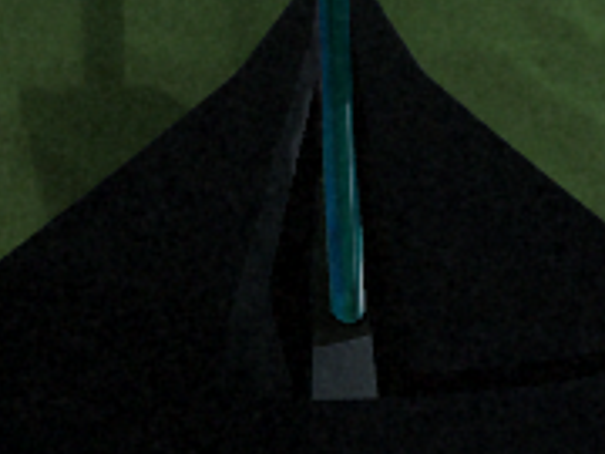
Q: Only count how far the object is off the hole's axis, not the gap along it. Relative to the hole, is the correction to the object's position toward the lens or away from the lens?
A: Away from the lens

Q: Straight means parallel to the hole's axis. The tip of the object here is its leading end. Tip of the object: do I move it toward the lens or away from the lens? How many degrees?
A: Away from the lens, 5°

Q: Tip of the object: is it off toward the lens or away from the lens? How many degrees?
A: Toward the lens, 5°
